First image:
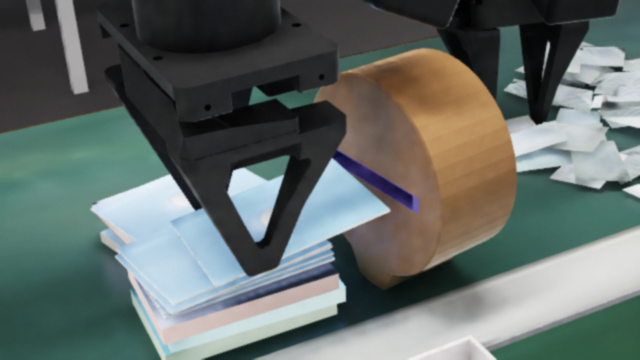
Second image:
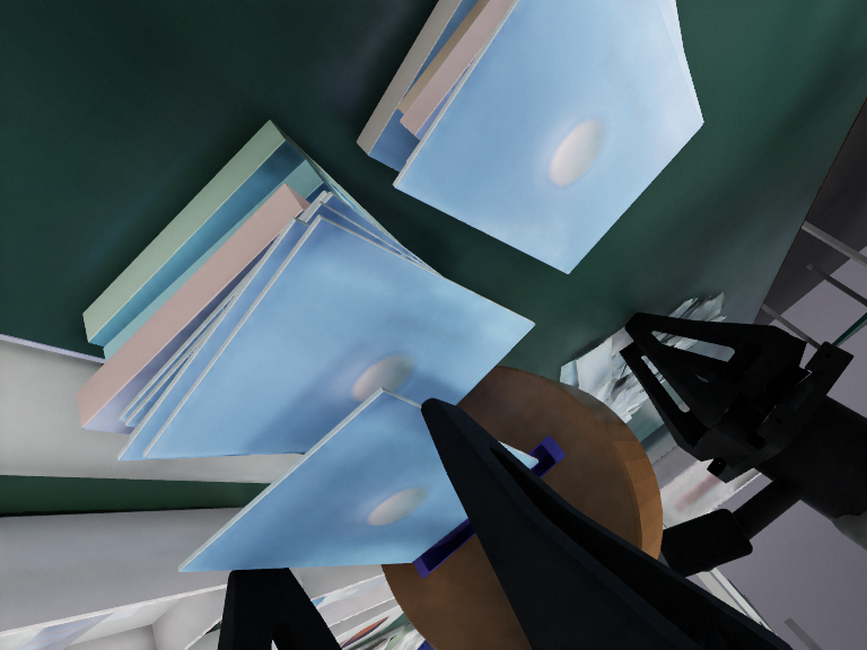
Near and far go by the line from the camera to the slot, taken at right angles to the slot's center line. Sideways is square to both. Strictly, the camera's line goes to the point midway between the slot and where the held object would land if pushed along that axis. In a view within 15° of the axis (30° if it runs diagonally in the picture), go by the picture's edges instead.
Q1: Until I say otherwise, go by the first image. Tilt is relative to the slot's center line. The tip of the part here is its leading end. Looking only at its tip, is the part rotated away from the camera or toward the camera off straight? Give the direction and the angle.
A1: Toward the camera, 11°
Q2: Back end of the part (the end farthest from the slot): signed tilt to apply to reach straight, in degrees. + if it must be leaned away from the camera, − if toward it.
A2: -11°
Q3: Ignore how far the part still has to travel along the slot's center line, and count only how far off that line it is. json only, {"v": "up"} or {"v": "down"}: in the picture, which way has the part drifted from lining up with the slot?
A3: {"v": "down"}
